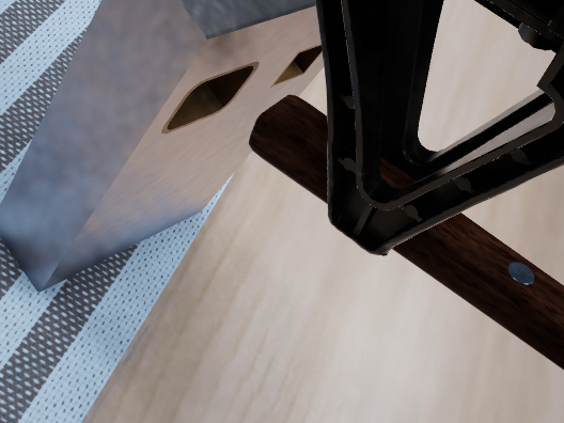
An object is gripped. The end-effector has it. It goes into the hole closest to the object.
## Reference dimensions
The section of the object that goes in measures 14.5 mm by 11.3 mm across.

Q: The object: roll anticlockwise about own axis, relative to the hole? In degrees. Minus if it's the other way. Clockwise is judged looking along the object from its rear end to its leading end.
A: 1

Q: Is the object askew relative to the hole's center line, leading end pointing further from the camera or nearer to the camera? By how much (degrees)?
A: further, 4°

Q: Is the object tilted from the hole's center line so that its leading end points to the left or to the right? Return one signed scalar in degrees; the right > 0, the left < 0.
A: -17

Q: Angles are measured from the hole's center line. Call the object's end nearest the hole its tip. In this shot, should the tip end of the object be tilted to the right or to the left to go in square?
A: It should be tilted to the right.

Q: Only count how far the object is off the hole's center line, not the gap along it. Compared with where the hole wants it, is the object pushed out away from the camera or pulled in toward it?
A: Pushed out

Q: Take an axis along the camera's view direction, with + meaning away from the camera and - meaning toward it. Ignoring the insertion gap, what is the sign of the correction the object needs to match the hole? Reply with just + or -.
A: -
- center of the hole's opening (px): (210, 98)
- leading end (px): (267, 117)
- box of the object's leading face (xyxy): [245, 91, 288, 144]
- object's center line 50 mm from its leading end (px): (457, 251)
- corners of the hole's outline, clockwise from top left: (194, 85), (259, 62), (224, 108), (161, 133)
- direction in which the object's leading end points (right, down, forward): [-0.78, -0.59, 0.23]

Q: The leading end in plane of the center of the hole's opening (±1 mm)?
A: no
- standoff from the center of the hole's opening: 0.0101 m
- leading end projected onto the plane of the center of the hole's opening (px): (240, 82)
